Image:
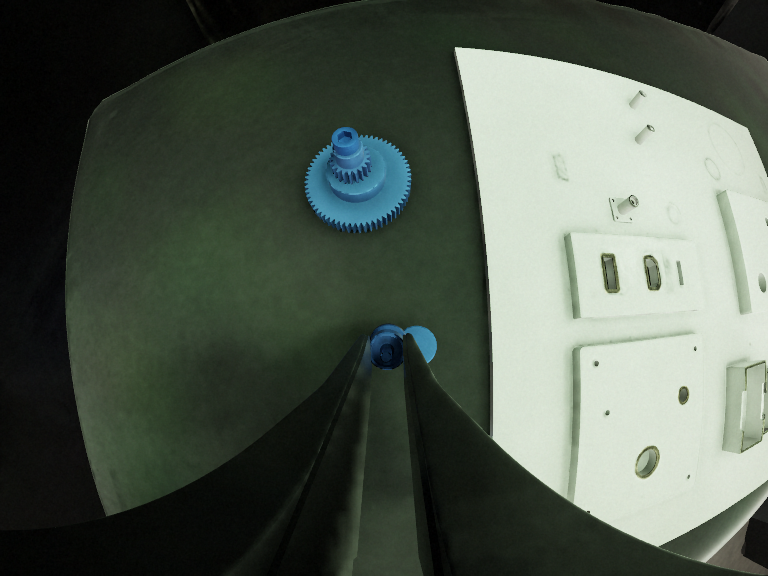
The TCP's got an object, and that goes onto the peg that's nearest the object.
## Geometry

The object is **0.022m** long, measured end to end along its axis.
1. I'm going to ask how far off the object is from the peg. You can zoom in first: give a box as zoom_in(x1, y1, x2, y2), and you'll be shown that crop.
zoom_in(300, 260, 450, 410)
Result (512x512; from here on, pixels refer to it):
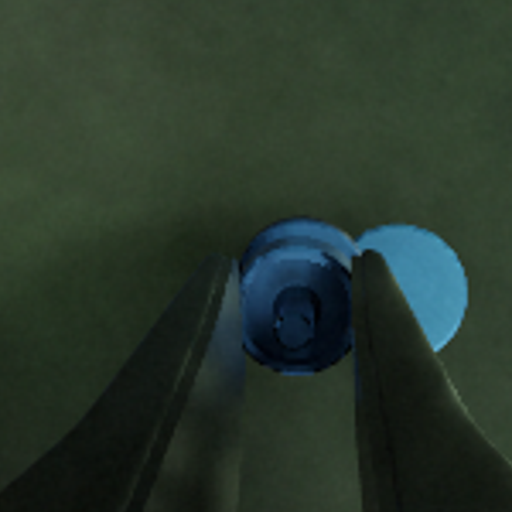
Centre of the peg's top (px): (397, 293)
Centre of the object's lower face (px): (302, 278)
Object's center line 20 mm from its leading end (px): (294, 326)
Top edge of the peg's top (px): (397, 223)
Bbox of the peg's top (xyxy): [327, 224, 467, 363]
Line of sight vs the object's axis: 13 degrees
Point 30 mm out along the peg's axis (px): (419, 284)
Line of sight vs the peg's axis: 4 degrees
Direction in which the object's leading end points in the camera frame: [0.05, -0.07, 1.00]
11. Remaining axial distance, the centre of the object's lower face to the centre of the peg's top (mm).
Unclear from nearly end-on: probably 0 to 10 mm. A look from the side would help.
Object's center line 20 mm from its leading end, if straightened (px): (298, 270)
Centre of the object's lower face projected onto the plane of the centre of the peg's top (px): (302, 280)
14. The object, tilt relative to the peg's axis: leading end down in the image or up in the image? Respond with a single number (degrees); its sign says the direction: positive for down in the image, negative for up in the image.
-15
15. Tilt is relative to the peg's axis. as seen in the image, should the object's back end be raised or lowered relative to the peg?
it should be raised.
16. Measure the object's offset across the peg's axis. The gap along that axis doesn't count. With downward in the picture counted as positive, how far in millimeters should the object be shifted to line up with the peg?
+1.6 mm
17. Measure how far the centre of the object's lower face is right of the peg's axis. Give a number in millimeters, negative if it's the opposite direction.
-10.8
